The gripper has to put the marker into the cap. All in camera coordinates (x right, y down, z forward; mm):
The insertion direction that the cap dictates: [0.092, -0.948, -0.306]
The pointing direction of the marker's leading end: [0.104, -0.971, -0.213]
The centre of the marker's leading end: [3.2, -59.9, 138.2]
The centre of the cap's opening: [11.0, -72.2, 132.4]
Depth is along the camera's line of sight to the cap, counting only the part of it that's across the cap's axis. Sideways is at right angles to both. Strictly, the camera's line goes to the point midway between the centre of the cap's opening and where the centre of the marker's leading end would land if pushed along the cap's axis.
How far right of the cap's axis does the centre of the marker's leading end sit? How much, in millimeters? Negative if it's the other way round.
-6.5

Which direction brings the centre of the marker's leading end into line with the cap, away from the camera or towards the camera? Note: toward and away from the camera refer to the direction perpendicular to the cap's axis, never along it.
Towards

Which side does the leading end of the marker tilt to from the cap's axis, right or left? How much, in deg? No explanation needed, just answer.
Right, 1°

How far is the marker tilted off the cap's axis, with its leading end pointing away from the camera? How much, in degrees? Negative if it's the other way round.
+5
